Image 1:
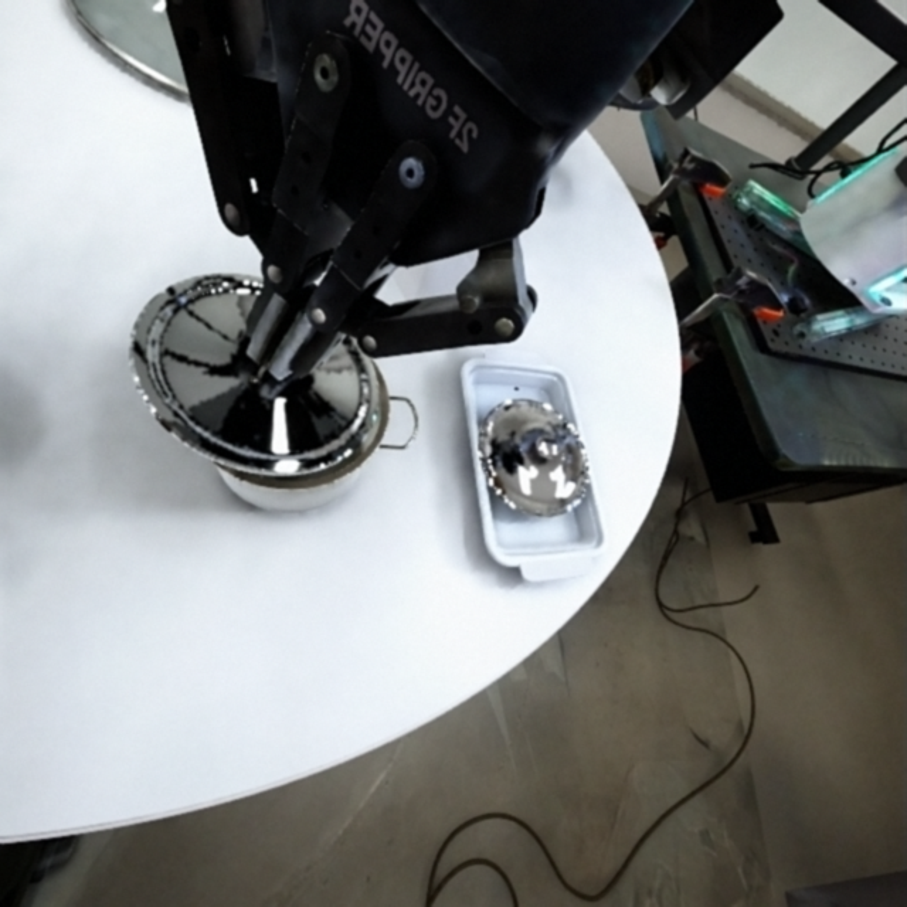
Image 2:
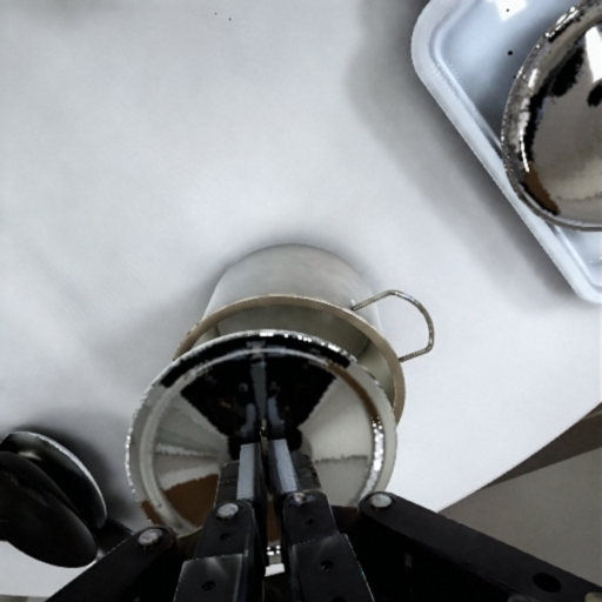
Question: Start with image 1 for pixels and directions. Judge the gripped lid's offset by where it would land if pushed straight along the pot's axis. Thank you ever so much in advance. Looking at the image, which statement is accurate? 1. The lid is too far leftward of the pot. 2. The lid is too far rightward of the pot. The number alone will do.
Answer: 1
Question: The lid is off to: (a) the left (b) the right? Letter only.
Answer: a
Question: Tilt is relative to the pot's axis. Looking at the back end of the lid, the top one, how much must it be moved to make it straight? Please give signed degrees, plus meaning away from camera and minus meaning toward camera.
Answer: -2°
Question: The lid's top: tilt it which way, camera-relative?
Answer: Toward the camera.
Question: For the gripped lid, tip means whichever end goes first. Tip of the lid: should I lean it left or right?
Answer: Right.
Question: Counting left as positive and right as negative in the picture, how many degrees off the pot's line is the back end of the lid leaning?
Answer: -14°
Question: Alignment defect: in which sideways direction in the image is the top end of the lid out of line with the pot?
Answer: Right
